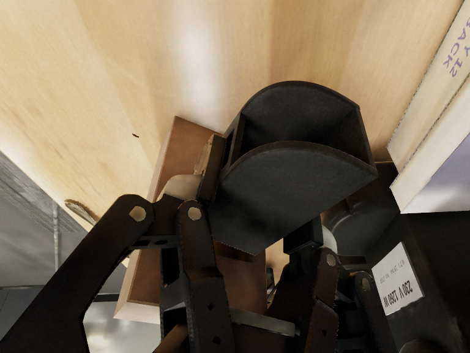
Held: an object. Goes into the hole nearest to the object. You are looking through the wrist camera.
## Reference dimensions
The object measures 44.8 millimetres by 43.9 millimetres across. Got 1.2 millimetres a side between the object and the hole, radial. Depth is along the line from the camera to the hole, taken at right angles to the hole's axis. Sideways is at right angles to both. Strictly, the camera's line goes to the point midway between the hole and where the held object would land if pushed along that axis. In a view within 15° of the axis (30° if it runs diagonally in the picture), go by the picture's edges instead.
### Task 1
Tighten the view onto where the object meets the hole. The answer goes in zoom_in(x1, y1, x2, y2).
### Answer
zoom_in(100, 40, 360, 300)
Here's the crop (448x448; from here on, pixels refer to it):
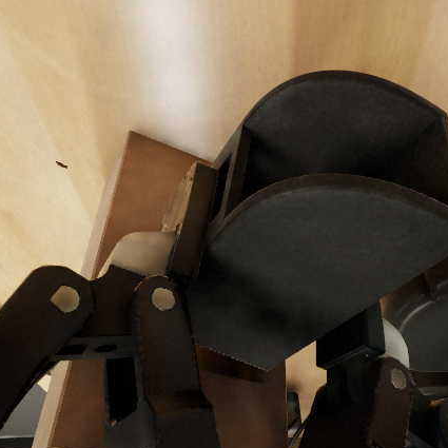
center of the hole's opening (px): (205, 305)
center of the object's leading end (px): (218, 290)
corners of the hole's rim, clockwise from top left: (152, 232), (263, 268), (263, 385), (130, 354)
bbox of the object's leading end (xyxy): [142, 216, 277, 373]
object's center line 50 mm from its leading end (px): (304, 205)
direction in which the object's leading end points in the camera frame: [-0.48, 0.53, 0.70]
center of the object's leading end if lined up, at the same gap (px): (216, 294)
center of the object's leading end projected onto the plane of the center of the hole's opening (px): (208, 301)
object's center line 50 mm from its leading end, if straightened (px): (301, 204)

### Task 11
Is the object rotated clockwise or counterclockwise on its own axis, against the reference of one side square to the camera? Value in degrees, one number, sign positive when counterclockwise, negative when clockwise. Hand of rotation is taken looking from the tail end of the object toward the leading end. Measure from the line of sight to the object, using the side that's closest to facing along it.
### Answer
28.0

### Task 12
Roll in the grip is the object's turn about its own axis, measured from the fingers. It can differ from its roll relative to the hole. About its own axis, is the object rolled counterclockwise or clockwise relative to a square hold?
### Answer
clockwise

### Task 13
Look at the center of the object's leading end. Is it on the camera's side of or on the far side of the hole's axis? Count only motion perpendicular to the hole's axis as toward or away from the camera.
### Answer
far side

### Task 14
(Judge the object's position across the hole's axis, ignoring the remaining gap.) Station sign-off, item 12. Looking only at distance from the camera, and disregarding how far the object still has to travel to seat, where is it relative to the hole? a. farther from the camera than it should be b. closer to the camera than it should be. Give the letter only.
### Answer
a

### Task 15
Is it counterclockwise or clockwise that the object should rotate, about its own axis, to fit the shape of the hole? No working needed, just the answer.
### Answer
counterclockwise

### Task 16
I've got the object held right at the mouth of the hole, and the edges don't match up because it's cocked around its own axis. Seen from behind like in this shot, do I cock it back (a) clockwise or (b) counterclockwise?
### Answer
b

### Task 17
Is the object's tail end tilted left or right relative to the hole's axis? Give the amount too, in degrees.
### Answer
right, 0.9°

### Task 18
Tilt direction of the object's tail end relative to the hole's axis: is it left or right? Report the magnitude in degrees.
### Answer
right, 0.9°
